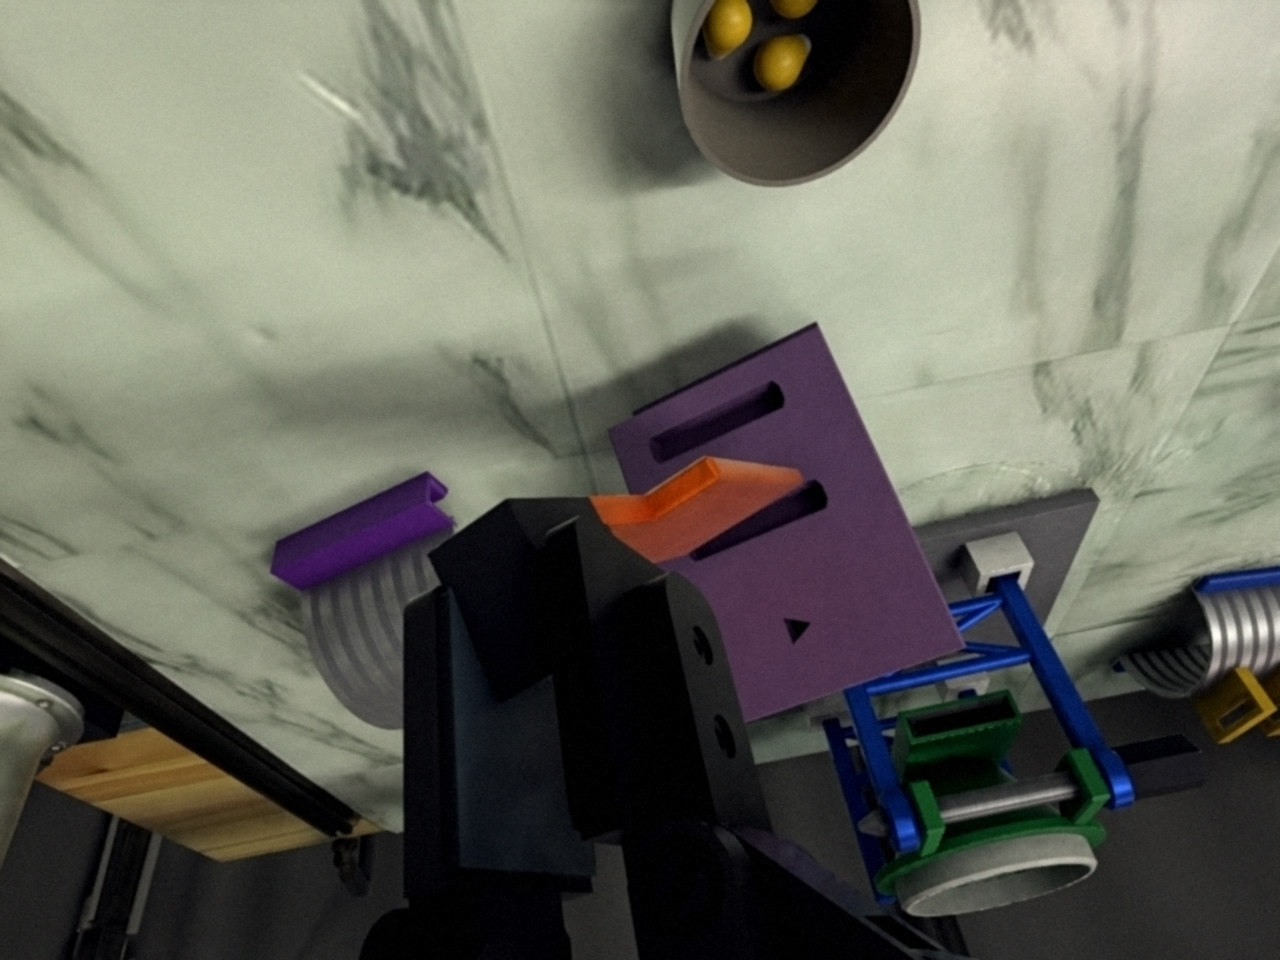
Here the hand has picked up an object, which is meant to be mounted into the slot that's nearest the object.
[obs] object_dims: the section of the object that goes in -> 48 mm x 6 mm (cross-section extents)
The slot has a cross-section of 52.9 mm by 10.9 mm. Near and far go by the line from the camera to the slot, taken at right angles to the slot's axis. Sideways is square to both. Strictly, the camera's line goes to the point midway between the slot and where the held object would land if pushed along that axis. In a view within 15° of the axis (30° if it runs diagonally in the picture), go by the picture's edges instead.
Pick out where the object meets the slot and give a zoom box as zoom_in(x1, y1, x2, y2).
zoom_in(480, 200, 950, 670)
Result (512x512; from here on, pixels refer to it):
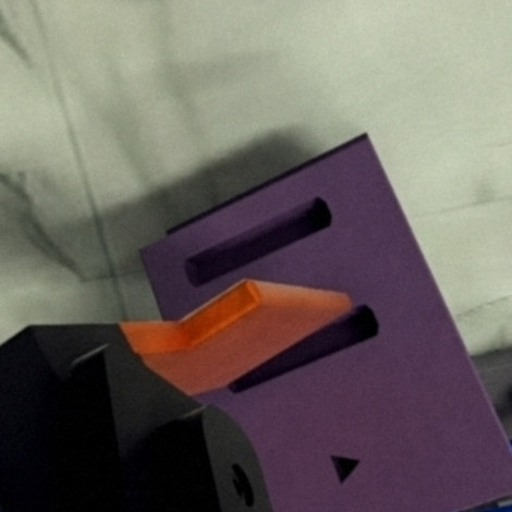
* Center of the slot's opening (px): [297, 349]
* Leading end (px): [280, 340]
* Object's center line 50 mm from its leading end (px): [230, 346]
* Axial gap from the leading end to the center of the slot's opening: 20.0 mm
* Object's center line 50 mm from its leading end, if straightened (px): [227, 312]
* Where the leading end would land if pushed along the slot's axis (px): [297, 348]
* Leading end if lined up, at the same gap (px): [281, 341]

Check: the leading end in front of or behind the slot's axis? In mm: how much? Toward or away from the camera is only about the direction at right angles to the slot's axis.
Behind, 0.4 mm

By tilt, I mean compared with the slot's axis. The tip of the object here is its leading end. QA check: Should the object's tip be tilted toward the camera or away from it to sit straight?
The tip should be tilted 5° toward the camera.

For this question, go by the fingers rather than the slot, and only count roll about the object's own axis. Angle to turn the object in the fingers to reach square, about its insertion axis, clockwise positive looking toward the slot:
+7°

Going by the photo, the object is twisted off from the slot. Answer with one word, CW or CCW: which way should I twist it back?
CW

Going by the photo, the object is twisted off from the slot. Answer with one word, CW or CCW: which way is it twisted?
CCW

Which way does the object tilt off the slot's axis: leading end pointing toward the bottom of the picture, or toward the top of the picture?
Up

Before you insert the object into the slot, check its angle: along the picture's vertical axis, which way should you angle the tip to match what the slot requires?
Down
